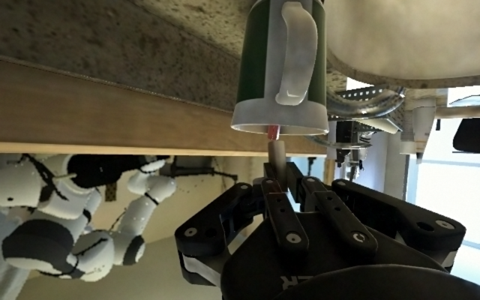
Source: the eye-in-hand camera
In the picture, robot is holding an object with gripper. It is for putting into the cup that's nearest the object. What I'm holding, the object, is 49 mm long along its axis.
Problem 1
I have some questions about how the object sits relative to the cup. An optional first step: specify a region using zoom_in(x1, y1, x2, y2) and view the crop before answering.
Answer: zoom_in(200, 40, 370, 210)
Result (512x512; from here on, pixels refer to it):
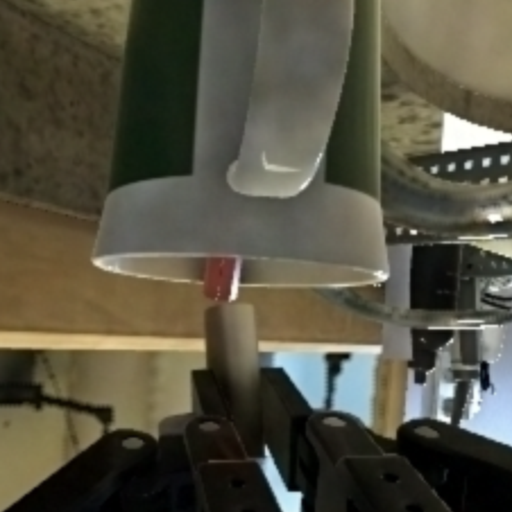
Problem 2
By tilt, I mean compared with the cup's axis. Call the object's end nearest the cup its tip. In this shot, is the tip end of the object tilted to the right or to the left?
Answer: It's tilted to the left.
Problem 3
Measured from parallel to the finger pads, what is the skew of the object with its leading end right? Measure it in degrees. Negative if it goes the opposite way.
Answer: 0
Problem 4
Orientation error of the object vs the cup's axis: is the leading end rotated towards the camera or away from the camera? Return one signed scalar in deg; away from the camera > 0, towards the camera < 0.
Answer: 10
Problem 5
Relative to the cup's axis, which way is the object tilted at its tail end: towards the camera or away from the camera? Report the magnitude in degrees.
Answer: towards, 10°
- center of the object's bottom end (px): (228, 307)
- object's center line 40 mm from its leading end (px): (237, 431)
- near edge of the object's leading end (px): (228, 302)
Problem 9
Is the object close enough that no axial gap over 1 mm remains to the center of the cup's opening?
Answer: no
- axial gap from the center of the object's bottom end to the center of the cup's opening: 0.0114 m
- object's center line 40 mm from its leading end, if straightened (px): (220, 428)
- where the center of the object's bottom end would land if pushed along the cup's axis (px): (231, 273)
